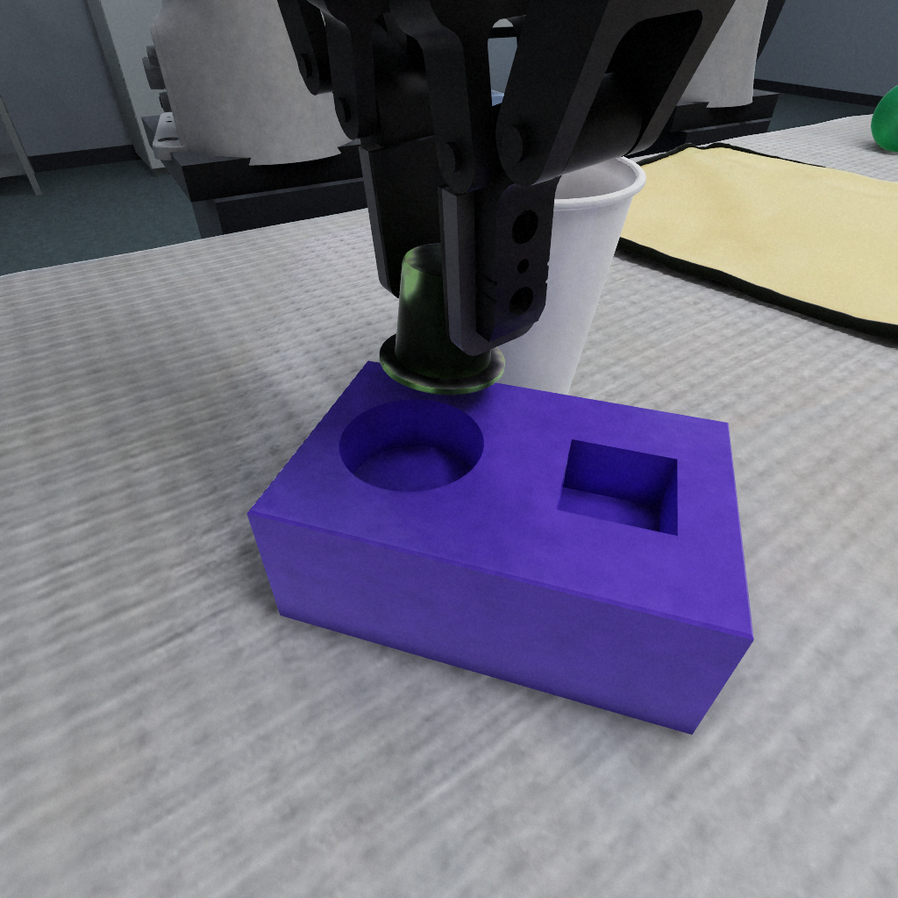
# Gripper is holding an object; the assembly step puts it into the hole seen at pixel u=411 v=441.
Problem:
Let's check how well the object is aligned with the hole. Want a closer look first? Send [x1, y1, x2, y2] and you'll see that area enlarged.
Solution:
[290, 250, 580, 540]
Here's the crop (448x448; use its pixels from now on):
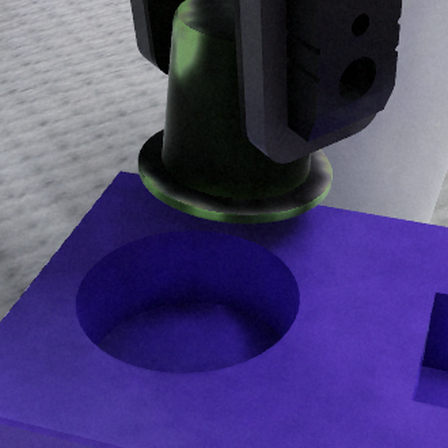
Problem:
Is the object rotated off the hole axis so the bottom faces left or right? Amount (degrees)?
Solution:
Left, 4.6°
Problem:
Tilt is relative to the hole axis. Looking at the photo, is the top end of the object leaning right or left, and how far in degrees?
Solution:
Right, 4.6°
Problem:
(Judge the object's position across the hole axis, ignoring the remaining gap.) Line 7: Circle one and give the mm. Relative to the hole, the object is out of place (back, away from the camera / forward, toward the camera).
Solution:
Back, away from the camera, 21.8 mm
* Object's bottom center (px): [235, 171]
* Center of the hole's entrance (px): [188, 294]
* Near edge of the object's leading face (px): [238, 224]
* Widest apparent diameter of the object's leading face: 194 px
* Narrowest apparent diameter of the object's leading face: 97 px
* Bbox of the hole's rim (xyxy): [76, 230, 299, 373]
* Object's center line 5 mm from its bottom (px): [237, 146]
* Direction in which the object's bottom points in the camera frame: [-0.09, 0.78, 0.62]
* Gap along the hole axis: 10.3 mm
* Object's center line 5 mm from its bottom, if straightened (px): [235, 146]
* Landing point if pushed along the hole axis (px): [235, 219]
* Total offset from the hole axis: 23.4 mm
